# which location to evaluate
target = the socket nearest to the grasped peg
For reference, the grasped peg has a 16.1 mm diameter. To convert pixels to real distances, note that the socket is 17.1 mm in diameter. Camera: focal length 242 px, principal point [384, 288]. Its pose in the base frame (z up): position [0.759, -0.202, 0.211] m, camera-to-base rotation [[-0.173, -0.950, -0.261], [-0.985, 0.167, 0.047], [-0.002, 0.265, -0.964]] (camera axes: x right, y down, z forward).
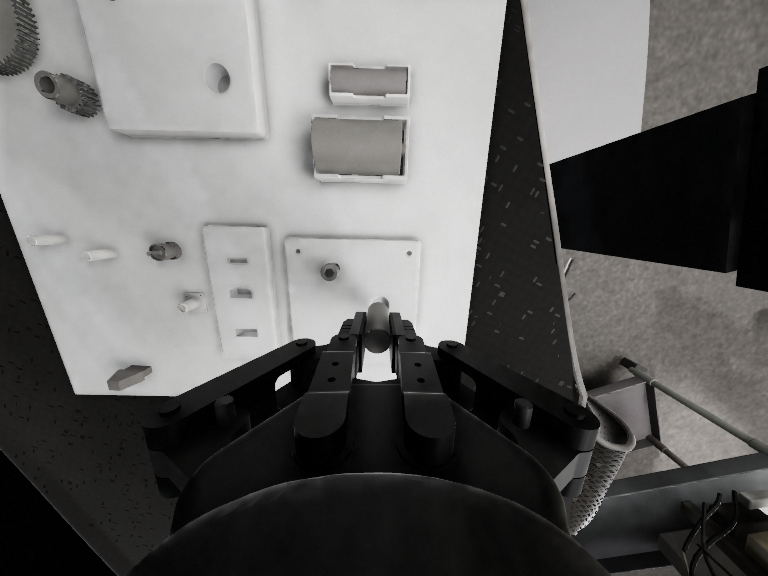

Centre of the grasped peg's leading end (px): [378, 311]
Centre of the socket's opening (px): [379, 305]
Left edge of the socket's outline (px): [369, 305]
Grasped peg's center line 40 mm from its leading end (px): [377, 334]
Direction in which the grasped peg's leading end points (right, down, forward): [-0.01, -0.26, 0.97]
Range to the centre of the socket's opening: 20.9 cm
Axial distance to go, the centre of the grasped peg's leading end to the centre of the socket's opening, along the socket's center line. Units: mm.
Unclear from this far: probably 2 to 23 mm. A closer look would settle it.
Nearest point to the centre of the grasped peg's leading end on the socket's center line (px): [378, 314]
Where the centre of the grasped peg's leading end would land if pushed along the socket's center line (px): [378, 303]
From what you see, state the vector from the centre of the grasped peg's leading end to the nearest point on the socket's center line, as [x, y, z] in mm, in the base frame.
[-2.4, -0.1, 0.0]
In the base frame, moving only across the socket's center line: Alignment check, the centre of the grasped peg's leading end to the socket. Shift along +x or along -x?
-x
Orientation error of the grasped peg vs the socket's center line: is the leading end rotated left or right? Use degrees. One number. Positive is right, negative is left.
-1
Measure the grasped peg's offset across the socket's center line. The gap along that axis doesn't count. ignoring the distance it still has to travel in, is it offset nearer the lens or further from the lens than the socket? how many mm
nearer the lens, 2.3 mm
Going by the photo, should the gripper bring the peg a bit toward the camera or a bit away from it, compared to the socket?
A bit away from the camera, 2.3 mm.
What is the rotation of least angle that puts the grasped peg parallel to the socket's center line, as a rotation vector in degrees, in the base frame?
[-1, 0, 0]
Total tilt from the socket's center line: 1°
